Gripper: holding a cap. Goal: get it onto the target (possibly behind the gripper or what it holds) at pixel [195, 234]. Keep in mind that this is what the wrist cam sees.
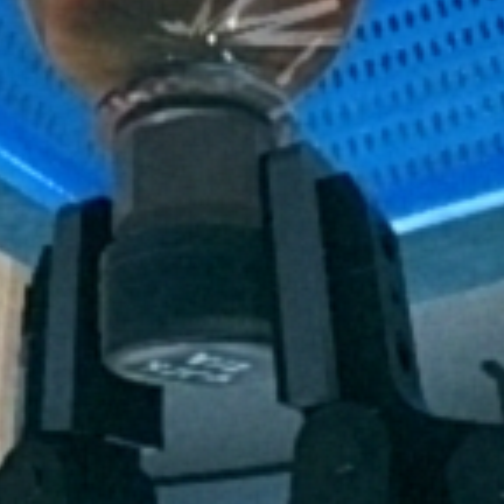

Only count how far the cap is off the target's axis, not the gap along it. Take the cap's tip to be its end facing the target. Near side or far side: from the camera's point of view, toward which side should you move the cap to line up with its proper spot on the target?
Near side
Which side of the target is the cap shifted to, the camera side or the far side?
The far side, 3.3 mm.
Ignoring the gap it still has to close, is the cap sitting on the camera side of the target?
No
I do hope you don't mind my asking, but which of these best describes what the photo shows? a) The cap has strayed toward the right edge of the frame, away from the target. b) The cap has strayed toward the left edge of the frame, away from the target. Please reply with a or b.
a
